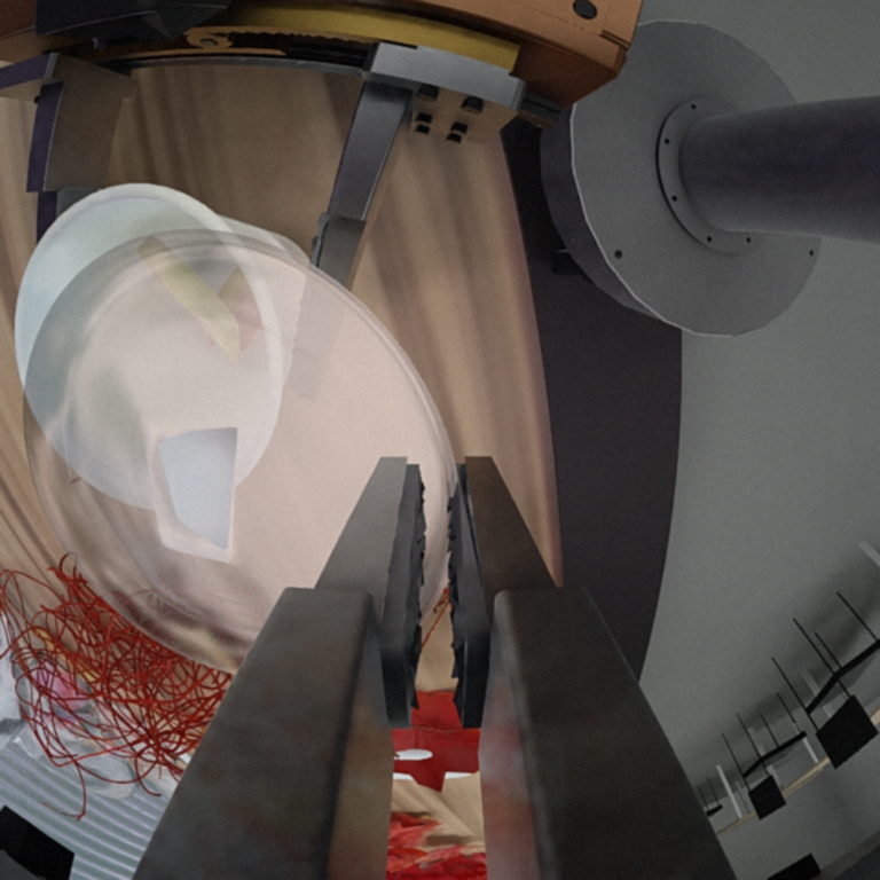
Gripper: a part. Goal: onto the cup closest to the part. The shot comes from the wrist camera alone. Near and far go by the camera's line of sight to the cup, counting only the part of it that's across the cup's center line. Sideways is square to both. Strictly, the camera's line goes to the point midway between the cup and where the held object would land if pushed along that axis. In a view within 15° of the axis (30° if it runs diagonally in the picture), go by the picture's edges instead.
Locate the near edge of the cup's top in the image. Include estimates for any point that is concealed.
[243, 246]
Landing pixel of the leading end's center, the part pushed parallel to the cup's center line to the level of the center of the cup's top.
[227, 468]
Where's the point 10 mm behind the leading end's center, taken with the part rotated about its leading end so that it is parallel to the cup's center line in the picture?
[199, 511]
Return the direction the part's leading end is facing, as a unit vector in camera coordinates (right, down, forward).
[-0.01, -0.37, 0.93]
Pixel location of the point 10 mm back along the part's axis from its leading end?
[194, 507]
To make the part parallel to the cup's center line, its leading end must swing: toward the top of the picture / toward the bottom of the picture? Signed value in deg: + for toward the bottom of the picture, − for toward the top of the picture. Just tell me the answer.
-6
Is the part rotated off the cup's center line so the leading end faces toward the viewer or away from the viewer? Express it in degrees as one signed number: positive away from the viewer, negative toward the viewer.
-1
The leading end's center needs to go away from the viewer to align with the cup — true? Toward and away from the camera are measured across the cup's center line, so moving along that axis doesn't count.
yes
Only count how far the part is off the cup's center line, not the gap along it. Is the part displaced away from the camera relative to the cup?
No
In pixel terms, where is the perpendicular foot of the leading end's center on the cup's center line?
[106, 373]
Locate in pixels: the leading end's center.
[218, 482]
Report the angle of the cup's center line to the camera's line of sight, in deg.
40
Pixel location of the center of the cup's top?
[120, 365]
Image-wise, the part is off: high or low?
Low
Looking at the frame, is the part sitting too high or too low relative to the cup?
Too low
